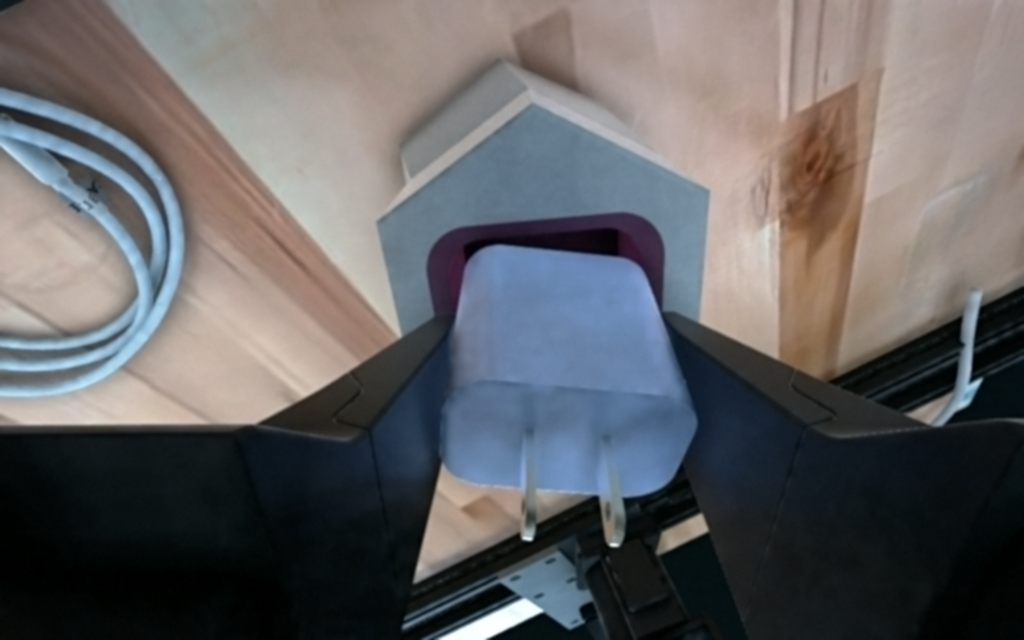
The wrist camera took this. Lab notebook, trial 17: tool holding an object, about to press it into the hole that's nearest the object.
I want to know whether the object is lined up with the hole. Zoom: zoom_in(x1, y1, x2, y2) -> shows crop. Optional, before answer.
zoom_in(270, 30, 840, 600)
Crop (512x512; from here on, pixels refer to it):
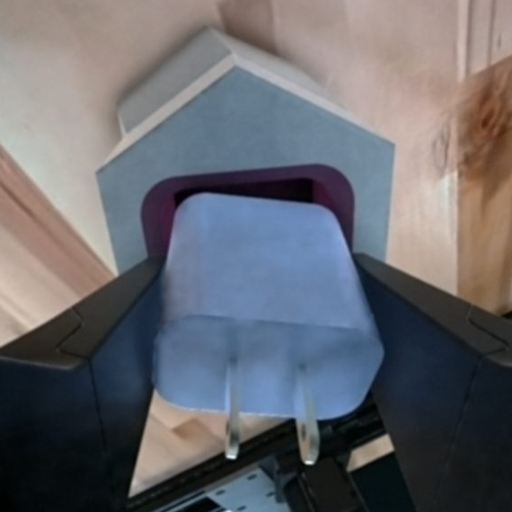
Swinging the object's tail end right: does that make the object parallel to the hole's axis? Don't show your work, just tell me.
yes
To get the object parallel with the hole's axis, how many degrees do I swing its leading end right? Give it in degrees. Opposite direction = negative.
-1.6
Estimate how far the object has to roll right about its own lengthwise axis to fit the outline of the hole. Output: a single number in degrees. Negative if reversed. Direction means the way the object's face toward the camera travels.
-11.9
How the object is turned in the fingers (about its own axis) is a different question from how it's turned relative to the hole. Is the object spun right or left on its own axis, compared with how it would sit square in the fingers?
right
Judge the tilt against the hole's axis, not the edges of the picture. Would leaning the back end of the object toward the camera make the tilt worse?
No
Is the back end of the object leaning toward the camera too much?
No
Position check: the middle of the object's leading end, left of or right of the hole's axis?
right
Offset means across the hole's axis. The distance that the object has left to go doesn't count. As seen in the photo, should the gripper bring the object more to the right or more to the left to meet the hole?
It should bring it more to the left.
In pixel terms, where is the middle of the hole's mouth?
(248, 237)
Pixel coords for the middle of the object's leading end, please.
(253, 243)
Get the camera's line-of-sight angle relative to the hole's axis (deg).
25.0
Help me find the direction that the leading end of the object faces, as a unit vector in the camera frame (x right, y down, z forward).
[0.01, -0.60, 0.80]
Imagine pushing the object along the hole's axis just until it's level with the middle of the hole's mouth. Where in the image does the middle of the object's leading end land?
(252, 237)
